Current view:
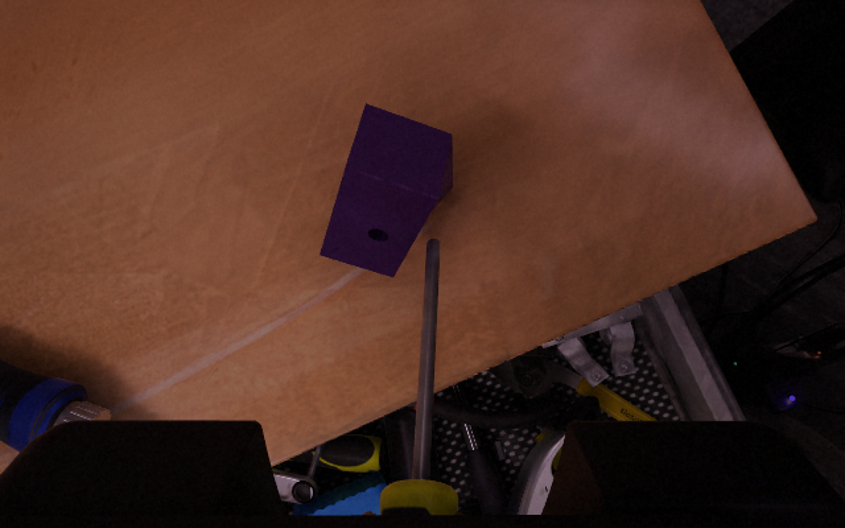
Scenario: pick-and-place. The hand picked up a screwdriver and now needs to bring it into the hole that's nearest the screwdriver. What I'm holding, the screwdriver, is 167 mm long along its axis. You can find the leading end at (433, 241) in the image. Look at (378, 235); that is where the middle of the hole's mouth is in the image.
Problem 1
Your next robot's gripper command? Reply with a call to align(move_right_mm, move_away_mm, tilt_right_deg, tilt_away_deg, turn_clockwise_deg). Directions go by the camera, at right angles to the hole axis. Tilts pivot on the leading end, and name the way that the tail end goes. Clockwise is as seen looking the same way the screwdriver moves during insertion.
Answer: align(-19.2, 6.5, -7, 2, 0)
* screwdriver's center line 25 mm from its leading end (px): (430, 306)
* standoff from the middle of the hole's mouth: 1.6 mm
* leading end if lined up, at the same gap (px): (377, 238)
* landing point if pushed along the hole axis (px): (434, 237)
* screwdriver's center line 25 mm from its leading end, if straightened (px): (421, 306)
